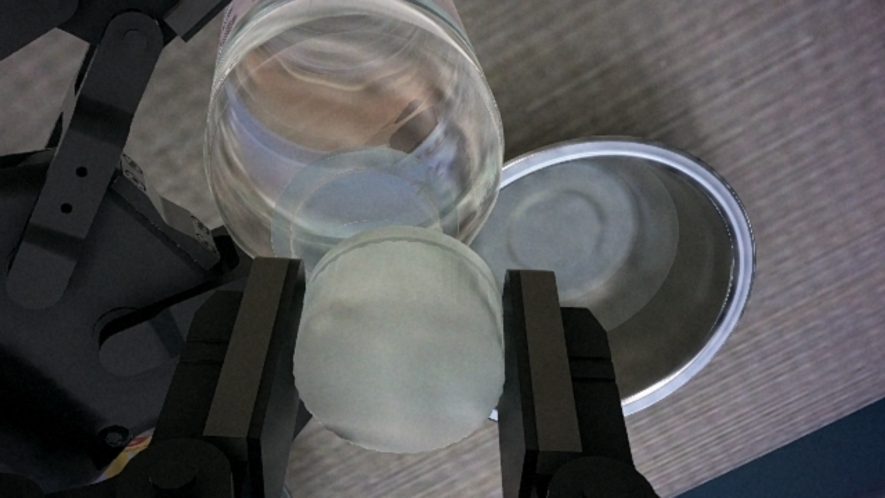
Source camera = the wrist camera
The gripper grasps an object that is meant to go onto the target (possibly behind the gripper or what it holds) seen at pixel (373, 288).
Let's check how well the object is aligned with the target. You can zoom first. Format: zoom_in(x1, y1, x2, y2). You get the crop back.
zoom_in(250, 50, 610, 410)
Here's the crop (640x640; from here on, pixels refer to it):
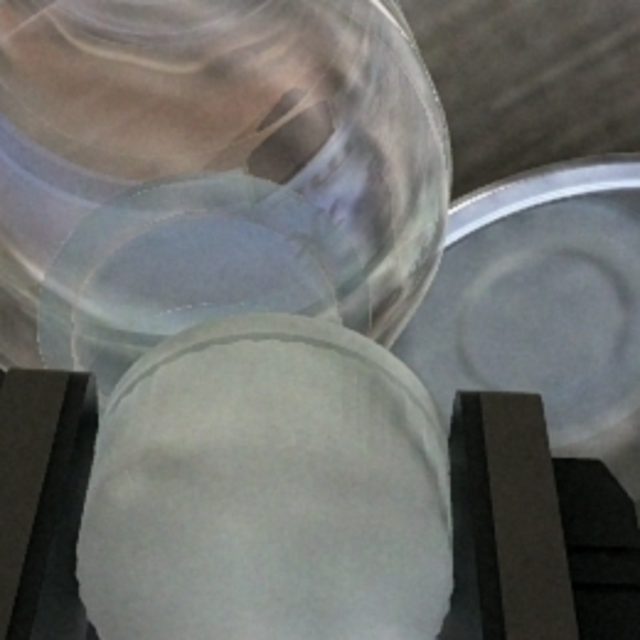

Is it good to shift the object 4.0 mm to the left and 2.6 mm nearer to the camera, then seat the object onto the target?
No. Swing the object's rear end 9° to the right, pivoting on its leading end. Then make that move, and push it straight on.
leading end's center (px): (272, 464)
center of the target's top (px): (219, 424)
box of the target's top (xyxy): [73, 301, 361, 537]
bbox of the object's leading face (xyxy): [96, 312, 448, 600]
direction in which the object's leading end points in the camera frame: [0.02, -0.54, 0.84]
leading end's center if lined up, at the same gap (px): (222, 447)
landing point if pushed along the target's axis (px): (268, 441)
